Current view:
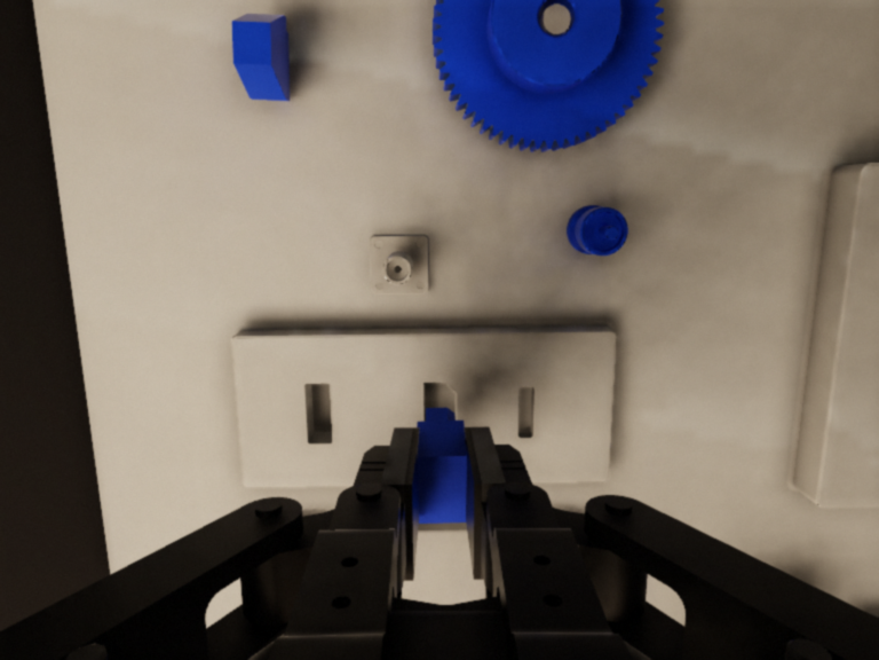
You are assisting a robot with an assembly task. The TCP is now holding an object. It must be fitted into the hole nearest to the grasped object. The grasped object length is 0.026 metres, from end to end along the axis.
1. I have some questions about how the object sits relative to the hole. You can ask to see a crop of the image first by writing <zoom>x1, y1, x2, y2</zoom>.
<zoom>360, 310, 550, 500</zoom>
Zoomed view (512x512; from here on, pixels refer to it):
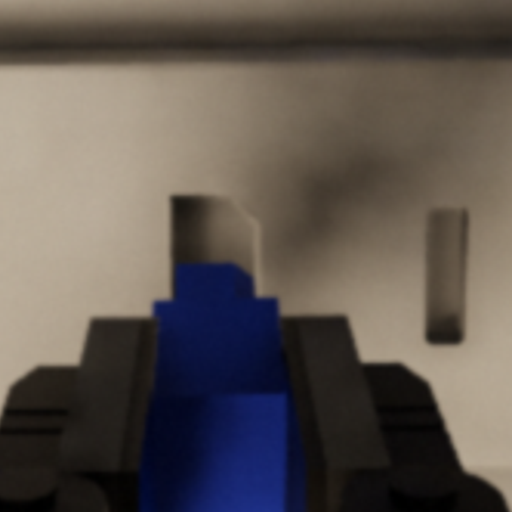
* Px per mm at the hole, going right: 8.7
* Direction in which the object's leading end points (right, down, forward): [-0.01, -0.42, 0.91]
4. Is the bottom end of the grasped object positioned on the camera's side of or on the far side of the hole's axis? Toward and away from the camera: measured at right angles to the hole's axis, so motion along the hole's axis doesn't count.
Far side
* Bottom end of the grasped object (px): (217, 328)
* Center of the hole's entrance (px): (215, 273)
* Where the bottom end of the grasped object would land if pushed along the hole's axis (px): (214, 289)
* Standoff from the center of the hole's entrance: 12 mm
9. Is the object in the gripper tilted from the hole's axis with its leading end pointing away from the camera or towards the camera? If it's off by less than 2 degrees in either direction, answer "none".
Towards
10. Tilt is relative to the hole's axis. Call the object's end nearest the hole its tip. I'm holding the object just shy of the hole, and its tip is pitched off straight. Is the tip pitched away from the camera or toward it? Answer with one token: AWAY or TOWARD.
TOWARD
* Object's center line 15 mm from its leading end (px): (218, 415)
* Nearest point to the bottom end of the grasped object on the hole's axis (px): (218, 311)
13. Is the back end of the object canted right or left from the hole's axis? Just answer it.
Left
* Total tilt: 13 degrees
